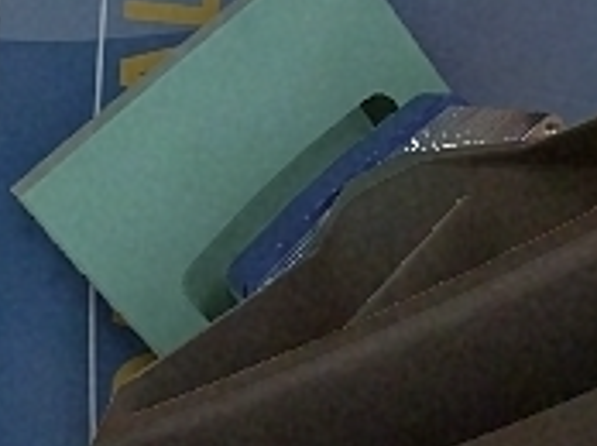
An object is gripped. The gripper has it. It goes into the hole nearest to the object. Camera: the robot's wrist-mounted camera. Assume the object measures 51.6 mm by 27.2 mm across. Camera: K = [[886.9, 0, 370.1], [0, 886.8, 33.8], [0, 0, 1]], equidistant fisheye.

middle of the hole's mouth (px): [326, 234]
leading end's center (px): [361, 225]
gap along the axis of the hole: 8.9 mm
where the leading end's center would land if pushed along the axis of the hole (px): [339, 220]
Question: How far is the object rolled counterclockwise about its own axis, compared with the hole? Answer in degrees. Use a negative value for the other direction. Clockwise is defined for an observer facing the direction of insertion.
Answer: -1
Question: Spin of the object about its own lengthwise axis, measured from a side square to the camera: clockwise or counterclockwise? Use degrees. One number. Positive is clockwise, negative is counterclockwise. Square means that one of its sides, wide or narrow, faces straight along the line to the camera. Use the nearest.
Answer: 29
